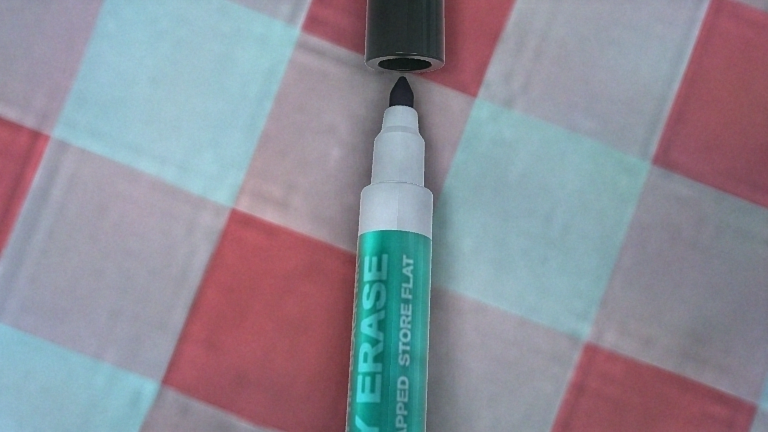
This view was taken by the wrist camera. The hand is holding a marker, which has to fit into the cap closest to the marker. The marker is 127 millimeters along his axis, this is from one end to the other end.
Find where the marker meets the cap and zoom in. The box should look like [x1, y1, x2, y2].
[330, 30, 500, 200]
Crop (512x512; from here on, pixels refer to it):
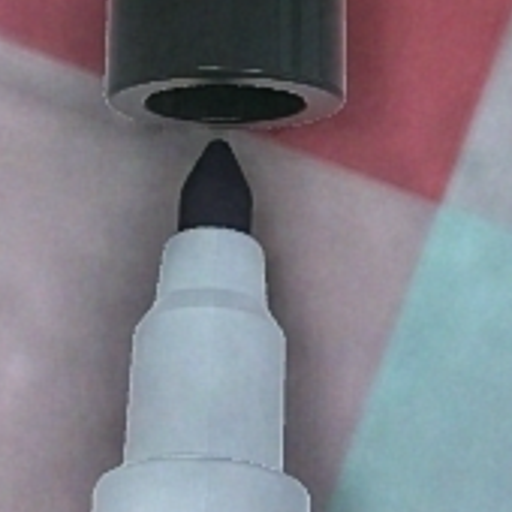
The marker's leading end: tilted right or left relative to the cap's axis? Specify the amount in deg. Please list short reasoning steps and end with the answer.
Leading end at (218, 142)
20 mm back along its center line: (206, 404)
If it were straight, that would be at (214, 423)
The difference has a component of 8.0 px left
At about 14.34 px/mm, that's 8.0 / 14.34 = 0.6 mm
Its rear end leans asin(0.6 / 20) = 2° that way, so its leading end points right
Final answer: Right, 2 deg
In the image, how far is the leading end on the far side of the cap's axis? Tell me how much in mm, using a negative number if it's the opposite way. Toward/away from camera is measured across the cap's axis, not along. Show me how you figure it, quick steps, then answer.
Leading end at (218, 142), cap at (224, 104)
Gap along the axis ≈ 1.1 mm
Pushed straight in, it lands at (218, 127)
Its miss has a component of 22.9 px away from the camera
Scale that way ≈ 3.22 px/mm
Offset = 22.9 / 3.22 = 7.1 mm
Final answer: 7.1
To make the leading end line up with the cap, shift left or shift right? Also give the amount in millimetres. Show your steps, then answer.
Leading end at (218, 142), cap at (224, 104)
Gap along the axis ≈ 1.1 mm
Pushed straight in, it lands at (218, 127)
Its miss has a component of 5.6 px left
Scale that way ≈ 14.37 px/mm
Offset = 5.6 / 14.37 = 0.4 mm
Final answer: Right, 0.4 mm
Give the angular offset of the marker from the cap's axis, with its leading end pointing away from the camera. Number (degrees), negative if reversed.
16
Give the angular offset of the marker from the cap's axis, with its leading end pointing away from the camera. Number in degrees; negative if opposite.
16
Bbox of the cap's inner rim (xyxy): [144, 85, 305, 122]
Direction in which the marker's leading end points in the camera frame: [0.05, -0.95, 0.30]
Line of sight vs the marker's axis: 62 deg
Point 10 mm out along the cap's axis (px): (222, 250)
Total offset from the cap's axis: 7.1 mm
